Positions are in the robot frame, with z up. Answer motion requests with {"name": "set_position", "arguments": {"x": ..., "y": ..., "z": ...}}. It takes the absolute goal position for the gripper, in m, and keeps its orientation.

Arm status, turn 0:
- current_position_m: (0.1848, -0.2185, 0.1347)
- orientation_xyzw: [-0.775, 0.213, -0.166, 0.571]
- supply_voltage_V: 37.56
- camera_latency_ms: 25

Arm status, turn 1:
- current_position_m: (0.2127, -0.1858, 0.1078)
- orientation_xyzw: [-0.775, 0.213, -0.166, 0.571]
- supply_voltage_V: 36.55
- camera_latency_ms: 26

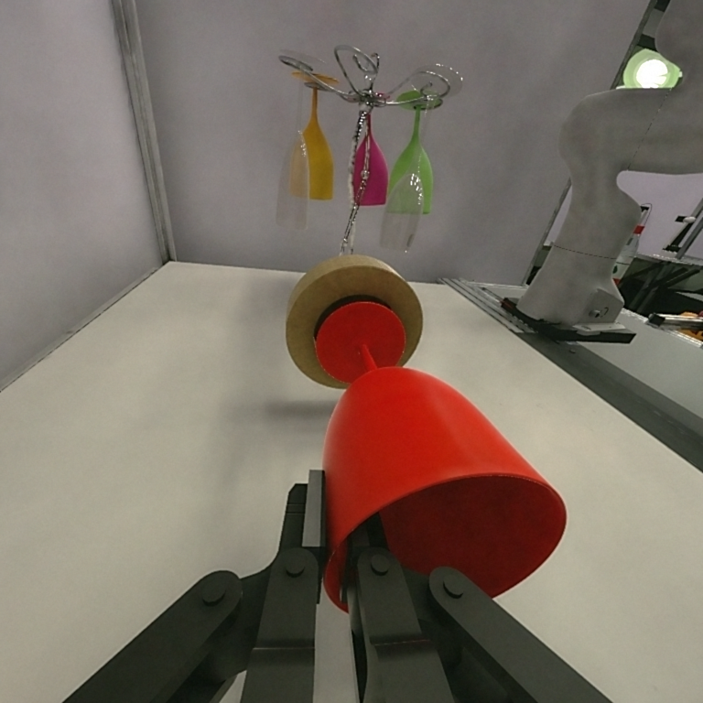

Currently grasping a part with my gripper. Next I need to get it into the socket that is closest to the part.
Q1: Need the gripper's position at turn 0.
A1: (0.1848, -0.2185, 0.1347)
